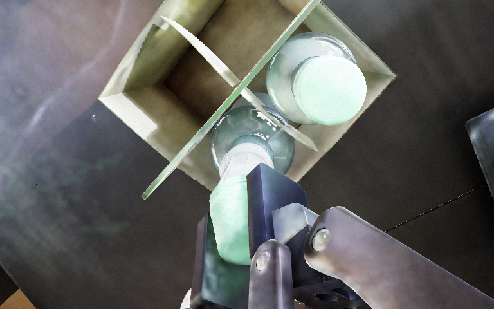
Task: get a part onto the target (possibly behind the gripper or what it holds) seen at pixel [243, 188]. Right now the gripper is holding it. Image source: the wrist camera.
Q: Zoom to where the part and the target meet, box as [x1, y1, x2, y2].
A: [200, 120, 320, 240]
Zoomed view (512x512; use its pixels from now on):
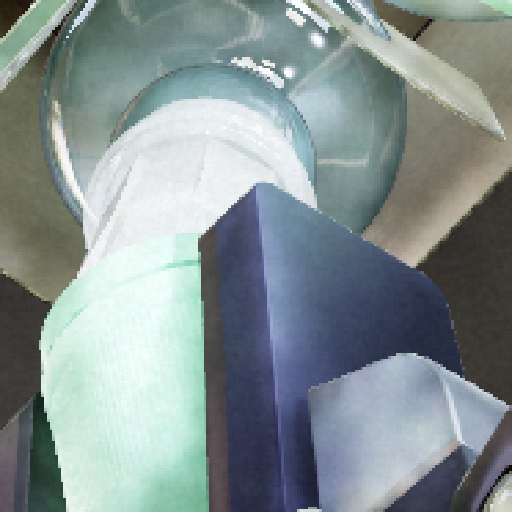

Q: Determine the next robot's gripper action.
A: Tilt the part's back end 21.1° left and 25.3° to the near side, pivoting on its leading end. Then slide it straight on.
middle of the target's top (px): [184, 290]
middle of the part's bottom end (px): [177, 326]
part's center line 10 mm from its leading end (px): [201, 414]
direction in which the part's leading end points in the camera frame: [-0.21, -0.67, 0.71]
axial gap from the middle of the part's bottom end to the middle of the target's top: 8 mm
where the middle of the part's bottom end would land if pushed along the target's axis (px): [184, 293]
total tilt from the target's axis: 32.5°
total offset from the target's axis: 0 mm
